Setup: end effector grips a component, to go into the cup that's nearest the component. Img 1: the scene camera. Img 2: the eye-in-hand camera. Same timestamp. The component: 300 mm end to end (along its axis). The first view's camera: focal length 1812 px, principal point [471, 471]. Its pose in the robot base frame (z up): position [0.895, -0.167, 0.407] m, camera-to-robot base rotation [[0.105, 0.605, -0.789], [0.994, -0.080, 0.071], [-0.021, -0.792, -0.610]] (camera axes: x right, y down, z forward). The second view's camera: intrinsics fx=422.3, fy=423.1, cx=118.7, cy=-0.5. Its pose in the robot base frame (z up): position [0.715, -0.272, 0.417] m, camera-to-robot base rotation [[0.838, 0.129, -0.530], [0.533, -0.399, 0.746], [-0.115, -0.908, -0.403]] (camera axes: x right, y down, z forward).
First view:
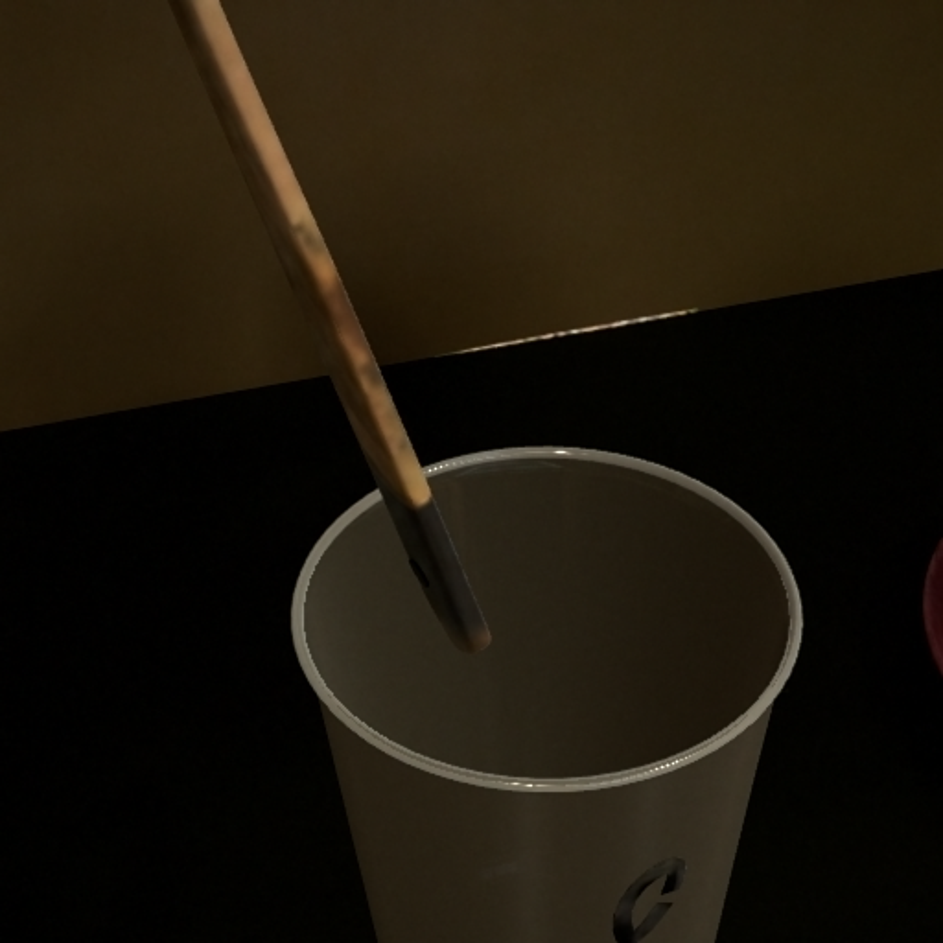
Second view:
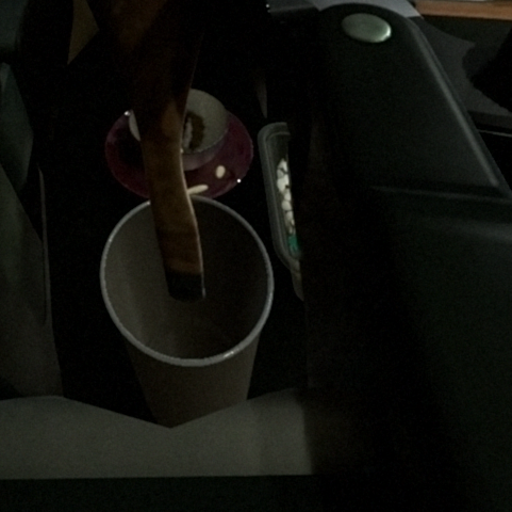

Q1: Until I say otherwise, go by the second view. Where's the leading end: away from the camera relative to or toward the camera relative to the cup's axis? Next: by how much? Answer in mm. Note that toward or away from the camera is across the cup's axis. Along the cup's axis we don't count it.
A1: 19.0 mm toward
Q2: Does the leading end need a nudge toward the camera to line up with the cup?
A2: No
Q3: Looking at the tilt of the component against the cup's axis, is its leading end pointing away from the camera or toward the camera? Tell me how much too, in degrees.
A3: 16° away
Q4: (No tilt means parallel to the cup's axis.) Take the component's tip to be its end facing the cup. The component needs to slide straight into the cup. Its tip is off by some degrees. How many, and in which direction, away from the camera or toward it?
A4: 16 degrees, away from the camera.
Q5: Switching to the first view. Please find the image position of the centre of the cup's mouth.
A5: [545, 596]
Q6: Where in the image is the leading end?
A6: [468, 638]
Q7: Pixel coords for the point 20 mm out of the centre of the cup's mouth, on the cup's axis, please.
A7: [545, 515]
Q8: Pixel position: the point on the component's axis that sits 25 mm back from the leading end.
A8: [433, 552]
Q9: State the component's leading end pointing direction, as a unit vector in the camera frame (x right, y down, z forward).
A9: [0.25, 0.67, 0.70]
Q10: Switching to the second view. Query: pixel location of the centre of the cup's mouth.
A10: [183, 263]
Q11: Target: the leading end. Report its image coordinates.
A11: [189, 297]
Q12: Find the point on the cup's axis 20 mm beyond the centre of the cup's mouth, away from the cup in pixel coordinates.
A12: [181, 240]
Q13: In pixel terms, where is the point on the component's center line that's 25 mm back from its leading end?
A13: [187, 281]
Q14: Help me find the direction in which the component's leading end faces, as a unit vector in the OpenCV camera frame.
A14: [0.14, 0.76, 0.63]
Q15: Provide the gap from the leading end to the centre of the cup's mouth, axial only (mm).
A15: 0.8
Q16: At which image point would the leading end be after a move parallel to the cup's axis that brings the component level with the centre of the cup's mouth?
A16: [189, 298]
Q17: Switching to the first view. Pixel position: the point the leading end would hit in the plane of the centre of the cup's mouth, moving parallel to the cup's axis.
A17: [468, 641]
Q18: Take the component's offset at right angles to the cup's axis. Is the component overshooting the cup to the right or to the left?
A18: left
